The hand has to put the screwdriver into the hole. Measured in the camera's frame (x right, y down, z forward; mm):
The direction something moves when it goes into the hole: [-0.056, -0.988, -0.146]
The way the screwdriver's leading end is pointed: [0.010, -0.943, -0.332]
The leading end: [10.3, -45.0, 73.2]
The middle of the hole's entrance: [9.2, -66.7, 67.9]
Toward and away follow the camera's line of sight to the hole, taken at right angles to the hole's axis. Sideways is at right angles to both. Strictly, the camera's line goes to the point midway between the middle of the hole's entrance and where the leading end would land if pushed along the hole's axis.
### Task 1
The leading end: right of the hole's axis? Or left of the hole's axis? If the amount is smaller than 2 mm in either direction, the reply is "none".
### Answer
none
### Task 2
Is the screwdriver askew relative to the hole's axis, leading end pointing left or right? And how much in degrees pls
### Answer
Right, 5.4°
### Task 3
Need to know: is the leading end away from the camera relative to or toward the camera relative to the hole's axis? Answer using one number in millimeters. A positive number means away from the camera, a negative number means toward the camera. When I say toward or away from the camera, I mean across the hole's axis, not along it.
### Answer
2
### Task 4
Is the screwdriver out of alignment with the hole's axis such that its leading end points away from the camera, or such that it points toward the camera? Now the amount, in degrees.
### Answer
Toward, 10.3°
